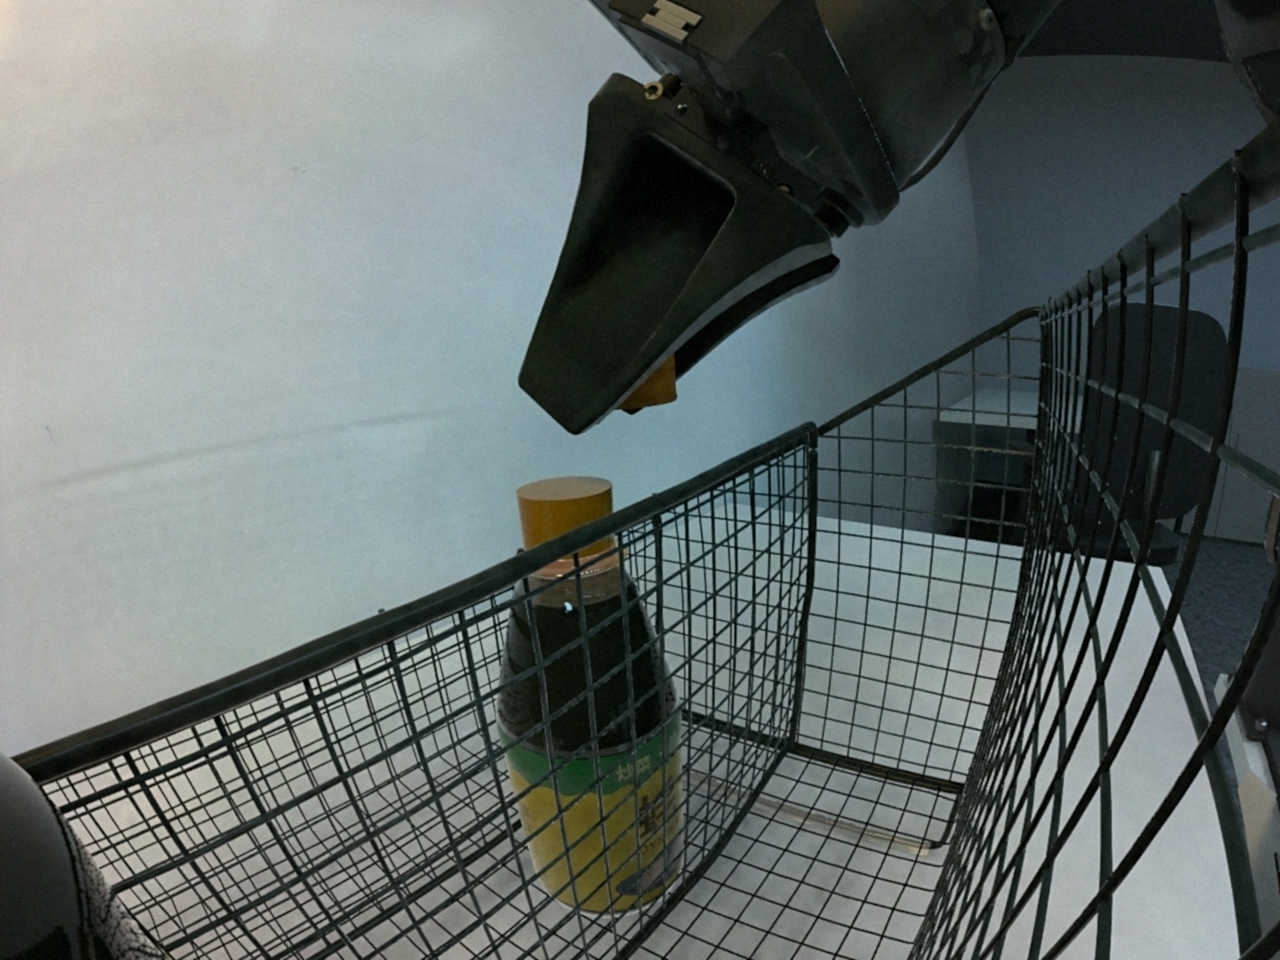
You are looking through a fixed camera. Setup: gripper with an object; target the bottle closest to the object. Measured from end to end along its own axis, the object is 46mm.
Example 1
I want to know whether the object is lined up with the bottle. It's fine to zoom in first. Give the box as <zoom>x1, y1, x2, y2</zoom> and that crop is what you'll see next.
<zoom>420, 320, 730, 630</zoom>
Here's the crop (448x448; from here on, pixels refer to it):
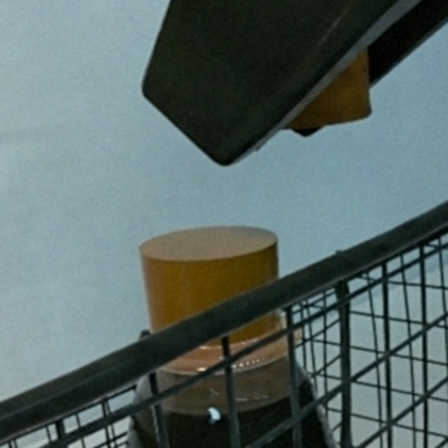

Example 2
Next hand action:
Move the object 15.9 mm left and 5.3 mm closer to the camera. Then push it straight on.

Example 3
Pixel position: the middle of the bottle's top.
(208, 241)

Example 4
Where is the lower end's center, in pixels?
(287, 119)

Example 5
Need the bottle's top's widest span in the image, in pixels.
139

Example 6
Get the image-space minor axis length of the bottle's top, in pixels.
32

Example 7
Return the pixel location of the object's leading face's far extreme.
(282, 111)

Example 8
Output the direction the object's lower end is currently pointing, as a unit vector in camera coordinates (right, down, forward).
[0.06, 0.97, 0.25]

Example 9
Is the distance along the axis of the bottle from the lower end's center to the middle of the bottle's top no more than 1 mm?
no

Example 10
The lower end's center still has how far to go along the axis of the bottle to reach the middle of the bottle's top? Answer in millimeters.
20.3 mm

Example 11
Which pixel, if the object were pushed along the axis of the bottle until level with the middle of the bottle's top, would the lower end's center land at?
(294, 228)

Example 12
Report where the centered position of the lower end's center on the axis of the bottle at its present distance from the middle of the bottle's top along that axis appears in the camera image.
(198, 129)
